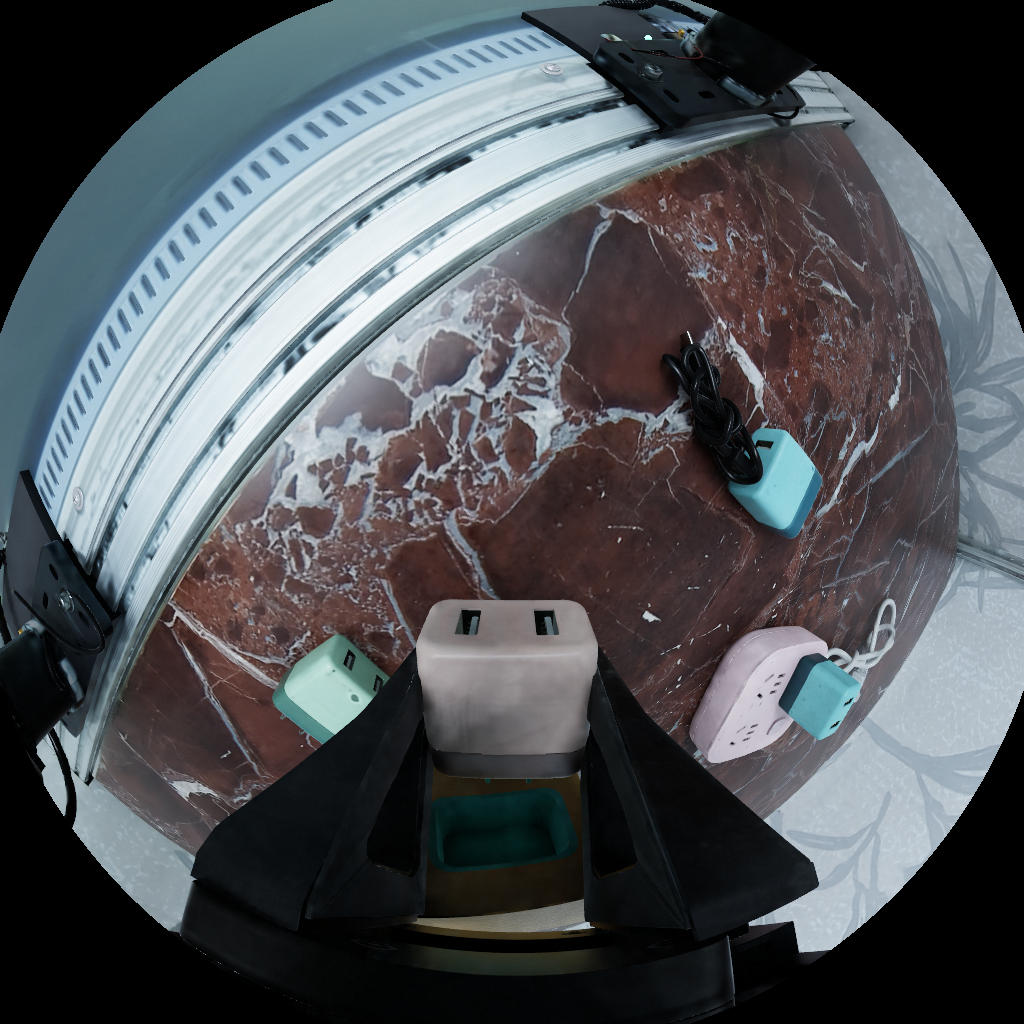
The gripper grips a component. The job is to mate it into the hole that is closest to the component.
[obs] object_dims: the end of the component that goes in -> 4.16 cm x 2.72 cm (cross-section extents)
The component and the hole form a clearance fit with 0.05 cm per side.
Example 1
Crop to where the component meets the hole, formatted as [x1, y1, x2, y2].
[350, 580, 730, 960]
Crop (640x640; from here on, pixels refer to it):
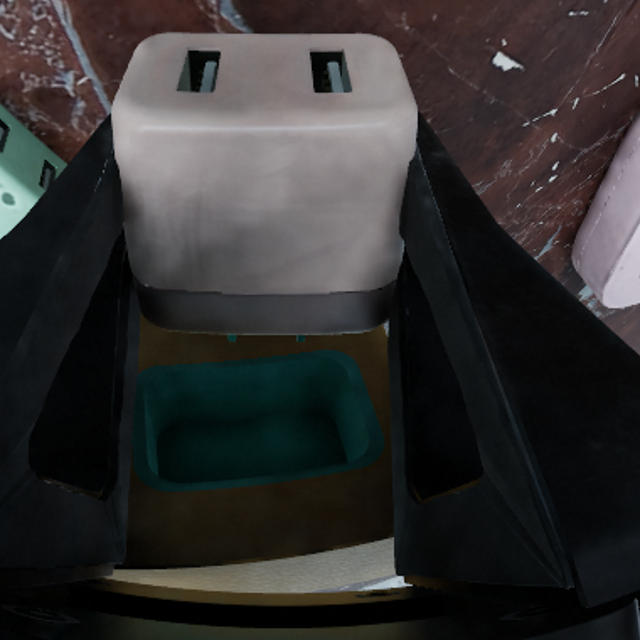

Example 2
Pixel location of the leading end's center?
(266, 333)

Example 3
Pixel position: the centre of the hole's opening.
(253, 418)

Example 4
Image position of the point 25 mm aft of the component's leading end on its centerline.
(265, 249)

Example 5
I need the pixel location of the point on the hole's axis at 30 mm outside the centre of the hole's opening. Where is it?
(254, 340)

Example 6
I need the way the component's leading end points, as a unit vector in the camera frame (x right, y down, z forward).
[0.00, 0.97, 0.23]

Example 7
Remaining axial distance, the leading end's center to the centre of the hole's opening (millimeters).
18.5 mm

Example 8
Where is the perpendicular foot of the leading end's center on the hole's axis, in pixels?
(254, 373)

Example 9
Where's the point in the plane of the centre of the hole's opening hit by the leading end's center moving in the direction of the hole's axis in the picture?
(264, 380)

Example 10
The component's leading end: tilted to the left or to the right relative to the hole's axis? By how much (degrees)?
right, 1°

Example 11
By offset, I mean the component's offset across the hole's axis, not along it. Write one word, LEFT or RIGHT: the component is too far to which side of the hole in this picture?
RIGHT

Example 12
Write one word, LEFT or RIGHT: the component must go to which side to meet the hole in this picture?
LEFT

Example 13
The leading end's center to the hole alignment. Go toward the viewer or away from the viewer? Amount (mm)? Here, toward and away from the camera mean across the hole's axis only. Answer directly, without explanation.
toward, 10.0 mm

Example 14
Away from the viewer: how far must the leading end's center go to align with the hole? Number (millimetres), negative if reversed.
-10.0

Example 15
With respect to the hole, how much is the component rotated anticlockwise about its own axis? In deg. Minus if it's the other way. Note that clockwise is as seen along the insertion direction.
-10

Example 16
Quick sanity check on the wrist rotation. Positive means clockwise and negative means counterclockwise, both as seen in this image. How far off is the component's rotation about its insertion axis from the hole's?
10°

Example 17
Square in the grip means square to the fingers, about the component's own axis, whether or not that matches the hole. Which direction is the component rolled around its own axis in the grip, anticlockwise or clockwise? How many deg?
anticlockwise, 1°

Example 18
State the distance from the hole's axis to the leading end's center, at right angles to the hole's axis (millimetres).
10.2 mm
